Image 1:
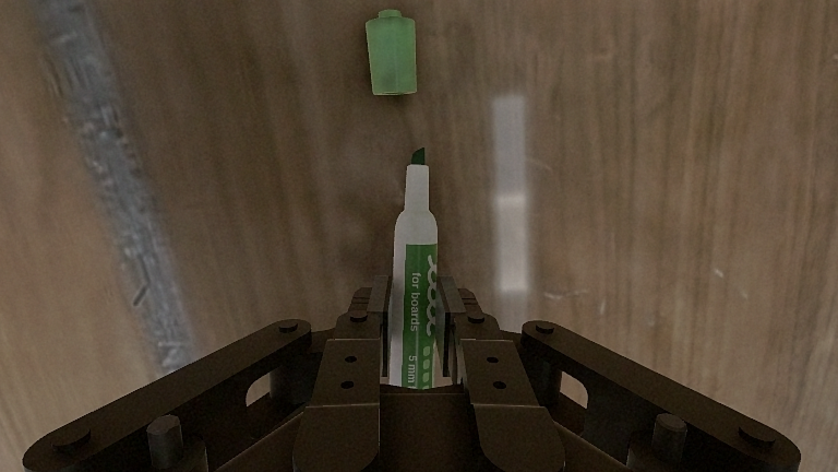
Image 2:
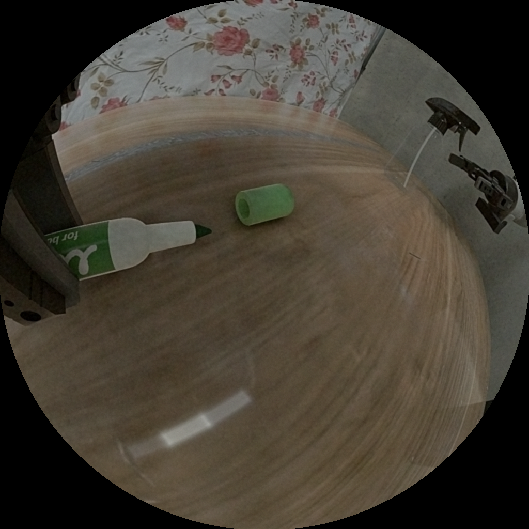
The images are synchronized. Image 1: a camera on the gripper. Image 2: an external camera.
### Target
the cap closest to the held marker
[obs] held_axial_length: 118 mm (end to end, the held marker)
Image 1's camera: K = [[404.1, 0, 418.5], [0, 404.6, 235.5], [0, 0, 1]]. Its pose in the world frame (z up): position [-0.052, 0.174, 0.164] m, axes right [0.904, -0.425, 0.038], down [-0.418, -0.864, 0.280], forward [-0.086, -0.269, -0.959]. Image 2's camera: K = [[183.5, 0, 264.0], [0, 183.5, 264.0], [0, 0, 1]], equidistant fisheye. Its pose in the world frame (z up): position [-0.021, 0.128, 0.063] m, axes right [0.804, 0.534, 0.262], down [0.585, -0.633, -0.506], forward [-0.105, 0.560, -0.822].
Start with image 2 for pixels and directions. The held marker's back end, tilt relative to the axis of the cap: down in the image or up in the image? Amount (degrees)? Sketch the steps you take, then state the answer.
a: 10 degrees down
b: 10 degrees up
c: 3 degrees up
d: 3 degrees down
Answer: Leading end at [210, 230]
50 mm back along its center line: [73, 256]
If it were straight, that would be at [85, 281]
The difference has a component of 28.0 px up in the image
At about 3.08 px/mm, that's 28.0 / 3.08 = 9.1 mm
Its back end leans asin(9.1 / 50) = 10° that way, so its leading end points down in the image
=> b
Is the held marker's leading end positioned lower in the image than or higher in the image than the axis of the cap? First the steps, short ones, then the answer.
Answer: Leading end at [210, 230], cap at [243, 208]
Gap along the axis ≈ 19.5 mm
Pushed straight in, it lands at [254, 217]
Its miss has a component of 10.9 px down in the image
Scale that way ≈ 2.32 px/mm
Offset = 10.9 / 2.32 = 4.7 mm
=> lower
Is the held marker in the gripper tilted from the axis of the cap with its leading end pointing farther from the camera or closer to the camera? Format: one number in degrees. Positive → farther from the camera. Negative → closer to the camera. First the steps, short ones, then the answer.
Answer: If it were straight, the held marker would be seen about 73° from end-on
It's seen about 68° from end-on
Its back end leans 73 - 68 = 5° closer to the camera, so its leading end points farther from the camera
=> 5
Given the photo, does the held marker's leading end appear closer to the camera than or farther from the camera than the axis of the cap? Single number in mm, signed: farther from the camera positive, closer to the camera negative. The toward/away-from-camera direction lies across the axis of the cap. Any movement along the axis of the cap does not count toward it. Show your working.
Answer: Image 2: leading end at [210, 230], cap at [243, 208]
Image 1: leading end at [420, 147], cap at [394, 93]
Let g be the gap along the axis, d the offset away from image 2's camera, and s the offset downward in image 2
s ≈ 4.7 mm
In image 2 it looks 13.6 mm out along the axis: 0.88 g + 0.48 d - 0.02 s = 13.6
In image 1 it looks 8.2 mm across the axis (right is positive): -0.63 d + 0.78 s = 8.2
Solving: g = 19.5 mm, d = -7.2 mm
=> -7.2
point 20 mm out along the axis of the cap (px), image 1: [398, 149]
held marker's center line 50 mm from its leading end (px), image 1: [416, 281]
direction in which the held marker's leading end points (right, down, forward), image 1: [0.03, -1.00, -0.10]
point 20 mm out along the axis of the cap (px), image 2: [201, 220]
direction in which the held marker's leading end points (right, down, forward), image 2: [0.78, -0.20, 0.60]
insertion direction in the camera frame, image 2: [0.80, -0.36, 0.48]
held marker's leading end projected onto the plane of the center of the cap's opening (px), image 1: [417, 91]
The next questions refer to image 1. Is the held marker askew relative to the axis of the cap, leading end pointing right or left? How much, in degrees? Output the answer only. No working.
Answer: right, 5 degrees
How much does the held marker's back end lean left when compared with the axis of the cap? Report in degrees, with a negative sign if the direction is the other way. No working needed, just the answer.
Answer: 5
